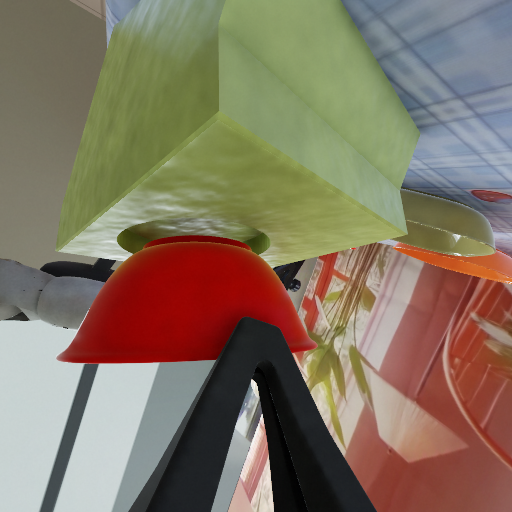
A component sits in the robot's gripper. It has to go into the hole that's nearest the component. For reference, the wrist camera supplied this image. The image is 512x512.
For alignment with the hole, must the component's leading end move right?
no
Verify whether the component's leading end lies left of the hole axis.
no
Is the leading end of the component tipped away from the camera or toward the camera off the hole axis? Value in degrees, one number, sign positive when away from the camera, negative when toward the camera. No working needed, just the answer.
-1
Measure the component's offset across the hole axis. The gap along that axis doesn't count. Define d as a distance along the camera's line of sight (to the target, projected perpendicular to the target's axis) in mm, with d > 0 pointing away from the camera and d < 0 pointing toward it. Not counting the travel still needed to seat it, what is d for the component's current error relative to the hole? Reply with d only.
-6.7
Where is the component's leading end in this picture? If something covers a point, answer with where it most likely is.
(199, 252)
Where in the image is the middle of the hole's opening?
(197, 246)
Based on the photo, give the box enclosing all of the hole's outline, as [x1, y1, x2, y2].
[117, 218, 270, 264]
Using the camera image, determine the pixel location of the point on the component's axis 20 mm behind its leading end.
(198, 290)
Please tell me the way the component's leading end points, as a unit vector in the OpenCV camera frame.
[-0.03, -0.97, 0.25]
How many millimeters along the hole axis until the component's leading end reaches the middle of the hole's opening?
5.0 mm
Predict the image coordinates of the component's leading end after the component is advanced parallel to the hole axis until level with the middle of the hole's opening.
(199, 242)
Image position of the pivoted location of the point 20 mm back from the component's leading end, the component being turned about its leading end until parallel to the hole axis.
(198, 290)
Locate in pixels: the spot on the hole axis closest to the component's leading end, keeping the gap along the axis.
(197, 255)
